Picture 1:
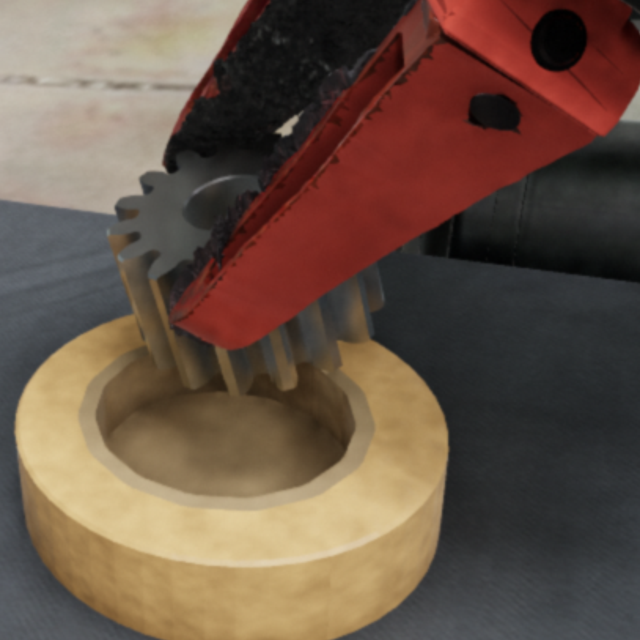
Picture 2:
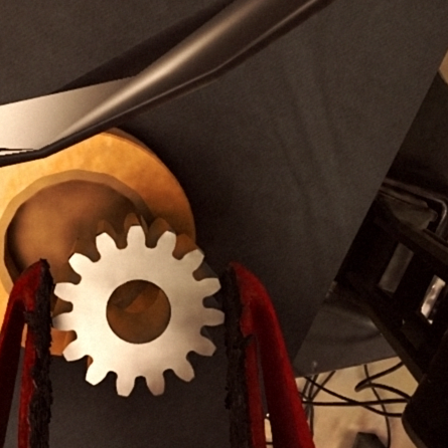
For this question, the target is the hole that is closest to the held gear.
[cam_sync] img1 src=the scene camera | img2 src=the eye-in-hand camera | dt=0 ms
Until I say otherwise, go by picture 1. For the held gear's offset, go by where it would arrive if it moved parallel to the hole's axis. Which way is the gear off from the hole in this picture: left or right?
right
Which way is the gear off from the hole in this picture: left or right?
right
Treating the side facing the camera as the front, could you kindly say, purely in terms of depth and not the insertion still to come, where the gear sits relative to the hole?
Behind it
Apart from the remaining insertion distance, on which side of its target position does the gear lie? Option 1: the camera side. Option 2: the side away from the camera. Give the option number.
2
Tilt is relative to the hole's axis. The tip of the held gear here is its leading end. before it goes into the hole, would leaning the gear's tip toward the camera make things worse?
no
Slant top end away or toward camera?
away
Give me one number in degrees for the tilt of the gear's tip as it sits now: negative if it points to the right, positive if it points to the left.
-12°
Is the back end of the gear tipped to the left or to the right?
left
